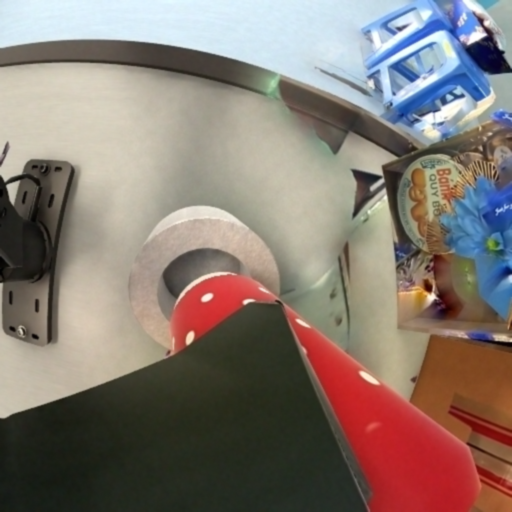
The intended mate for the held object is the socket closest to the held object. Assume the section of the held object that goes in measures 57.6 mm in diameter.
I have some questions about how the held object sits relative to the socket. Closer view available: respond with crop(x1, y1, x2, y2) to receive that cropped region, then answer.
crop(110, 230, 290, 410)
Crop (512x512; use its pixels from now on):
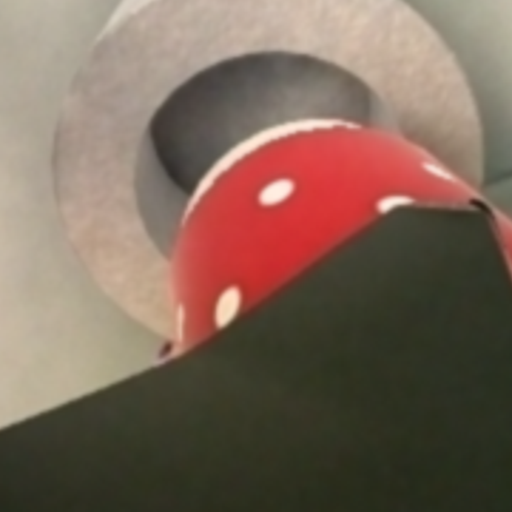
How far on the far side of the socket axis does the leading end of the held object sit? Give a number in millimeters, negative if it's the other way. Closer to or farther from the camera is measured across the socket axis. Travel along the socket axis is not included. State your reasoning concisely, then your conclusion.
Leading end at [310, 244], socket at [273, 186]
Gap along the axis ≈ 14.0 mm
Pushed straight in, it lands at [301, 211]
Its miss has a component of 30.5 px farther from the camera
Scale that way ≈ 4.18 px/mm
Offset = 30.5 / 4.18 = 7.3 mm
=> 7.3
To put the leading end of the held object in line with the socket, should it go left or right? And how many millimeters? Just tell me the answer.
4.7 mm left
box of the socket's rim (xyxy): [134, 52, 408, 300]
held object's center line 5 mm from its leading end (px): [316, 256]
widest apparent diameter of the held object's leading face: 258 px
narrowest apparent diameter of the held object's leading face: 225 px
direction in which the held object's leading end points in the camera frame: [-0.38, -0.23, 0.90]
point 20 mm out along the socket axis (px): [282, 233]
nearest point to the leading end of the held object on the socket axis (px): [279, 218]
